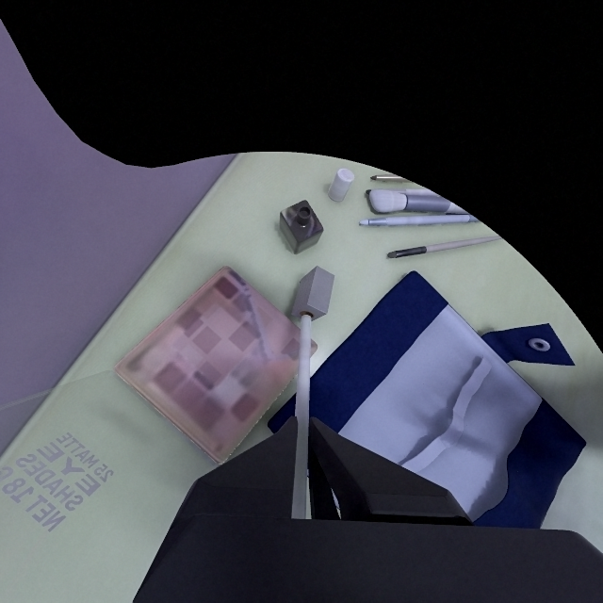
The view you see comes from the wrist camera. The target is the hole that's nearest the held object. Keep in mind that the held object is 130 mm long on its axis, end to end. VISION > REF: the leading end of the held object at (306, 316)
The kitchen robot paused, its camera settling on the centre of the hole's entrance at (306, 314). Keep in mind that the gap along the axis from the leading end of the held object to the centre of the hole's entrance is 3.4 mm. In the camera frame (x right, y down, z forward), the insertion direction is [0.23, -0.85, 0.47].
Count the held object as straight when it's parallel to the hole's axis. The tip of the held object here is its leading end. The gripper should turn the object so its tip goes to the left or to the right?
So the tip goes to the right.

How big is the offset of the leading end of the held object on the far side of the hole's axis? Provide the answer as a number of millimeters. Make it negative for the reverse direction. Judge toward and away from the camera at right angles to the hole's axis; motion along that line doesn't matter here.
-4

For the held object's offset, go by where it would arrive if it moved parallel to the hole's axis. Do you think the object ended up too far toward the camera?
Yes

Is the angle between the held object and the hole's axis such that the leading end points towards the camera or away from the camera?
Away

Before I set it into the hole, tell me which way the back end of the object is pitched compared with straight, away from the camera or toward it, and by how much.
Toward the camera by 13°
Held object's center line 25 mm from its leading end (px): (304, 347)
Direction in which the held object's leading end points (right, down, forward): [0.05, -0.75, 0.66]
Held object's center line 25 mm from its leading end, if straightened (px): (298, 349)
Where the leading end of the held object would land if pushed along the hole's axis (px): (307, 312)
